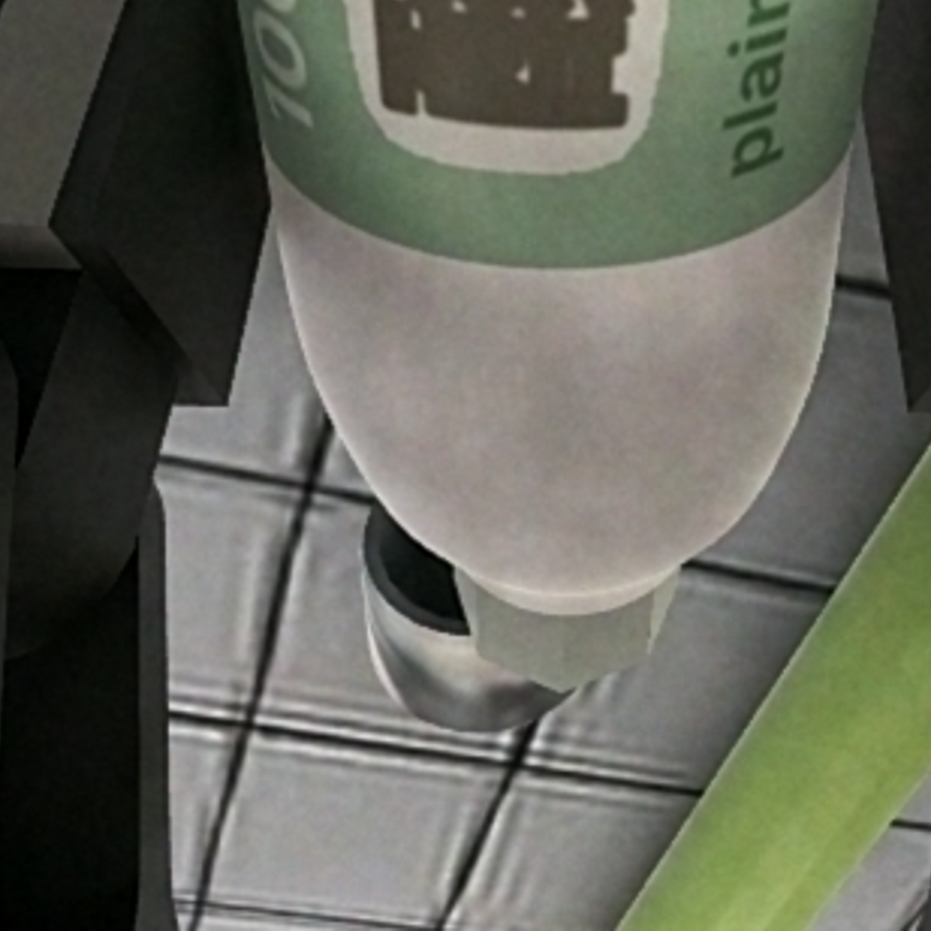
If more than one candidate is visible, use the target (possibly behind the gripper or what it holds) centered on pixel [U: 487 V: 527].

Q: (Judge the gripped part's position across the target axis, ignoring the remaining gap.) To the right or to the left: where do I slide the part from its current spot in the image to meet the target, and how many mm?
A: To the left, 7.4 mm
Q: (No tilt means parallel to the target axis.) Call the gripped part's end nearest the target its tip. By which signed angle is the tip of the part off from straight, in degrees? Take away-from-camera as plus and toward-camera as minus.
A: +4°
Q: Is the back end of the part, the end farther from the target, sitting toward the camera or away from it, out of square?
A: Toward the camera
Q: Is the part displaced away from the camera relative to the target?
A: No
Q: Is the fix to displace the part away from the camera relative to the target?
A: Yes
